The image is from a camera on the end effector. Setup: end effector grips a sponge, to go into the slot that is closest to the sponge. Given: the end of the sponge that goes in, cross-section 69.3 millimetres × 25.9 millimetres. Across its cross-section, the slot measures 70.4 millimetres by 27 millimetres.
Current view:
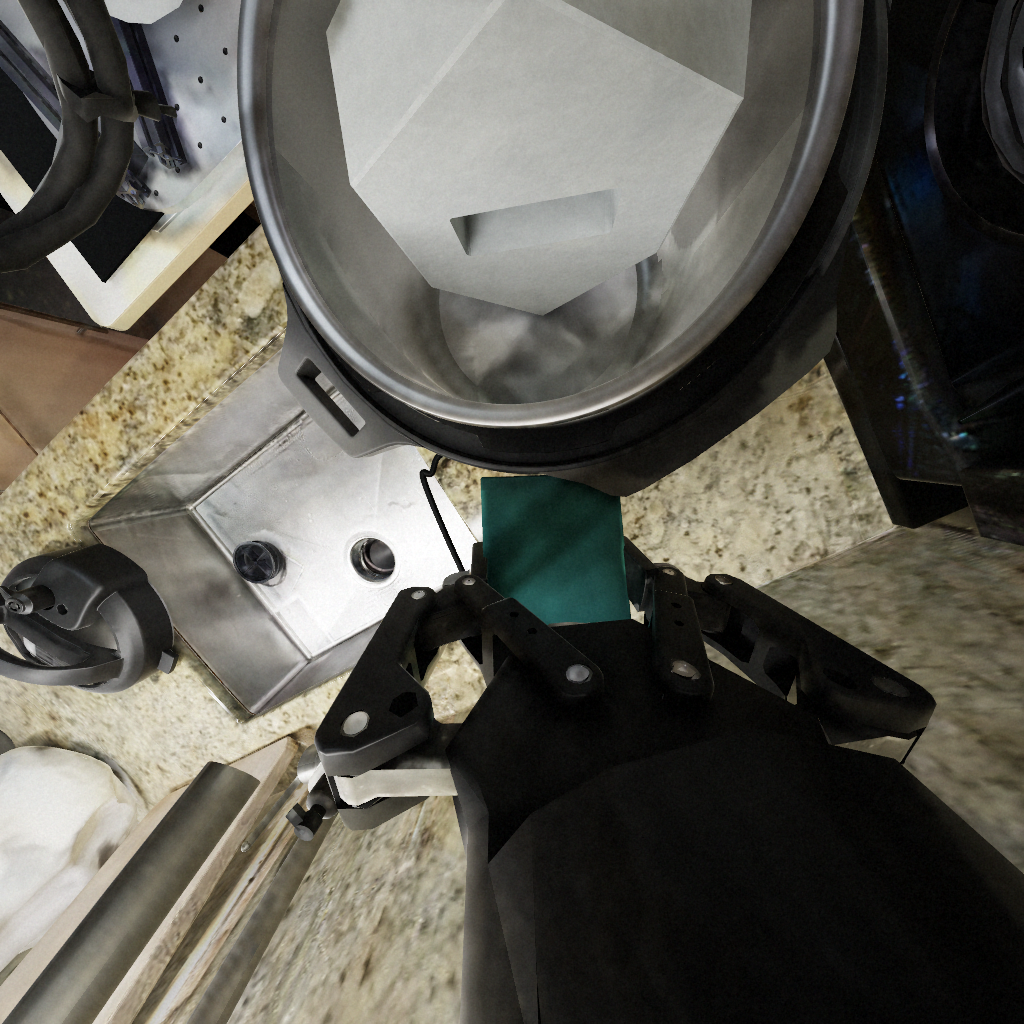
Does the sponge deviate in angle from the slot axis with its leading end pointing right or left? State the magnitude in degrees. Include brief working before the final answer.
Leading end at [546, 478]
50 mm back along its center line: [552, 573]
If it were straight, that would be at [550, 566]
The difference has a component of 1.8 px right
At about 1.86 px/mm, that's 1.8 / 1.86 = 1.0 mm
Its rear end leans asin(1.0 / 50) = 1° that way, so its leading end points left
Final answer: 1 degree left
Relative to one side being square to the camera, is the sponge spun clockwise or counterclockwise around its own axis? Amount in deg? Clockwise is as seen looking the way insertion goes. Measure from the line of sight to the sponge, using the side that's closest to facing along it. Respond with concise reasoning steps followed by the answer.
Across its leading end, its midline runs from [481, 481] to [609, 475]
Square to the camera, that would run from [483, 483] to [612, 473]
So it's rolled about 9° clockwise
Final answer: 9 degrees clockwise
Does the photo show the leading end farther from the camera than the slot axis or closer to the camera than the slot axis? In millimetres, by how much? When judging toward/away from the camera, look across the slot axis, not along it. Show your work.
Leading end at [546, 478], slot at [534, 226]
Gap along the axis ≈ 112.6 mm
Pushed straight in, it lands at [535, 226]
Its miss has a component of 0.6 px farther from the camera
Scale that way ≈ 1.57 px/mm
Offset = 0.6 / 1.57 = 0.4 mm
Final answer: 0.4 mm farther
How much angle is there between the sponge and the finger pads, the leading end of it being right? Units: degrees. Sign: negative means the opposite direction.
0
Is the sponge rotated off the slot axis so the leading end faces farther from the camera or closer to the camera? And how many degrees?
18 degrees farther
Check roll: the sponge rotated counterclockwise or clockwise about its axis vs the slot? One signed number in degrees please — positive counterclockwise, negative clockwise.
-11
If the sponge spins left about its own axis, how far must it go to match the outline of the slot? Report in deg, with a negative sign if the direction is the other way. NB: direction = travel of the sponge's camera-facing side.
11
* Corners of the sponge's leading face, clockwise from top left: [480, 476], [619, 470], [602, 480], [483, 485]
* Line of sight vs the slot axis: 59 degrees
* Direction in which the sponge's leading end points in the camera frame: [-0.05, -0.99, 0.08]
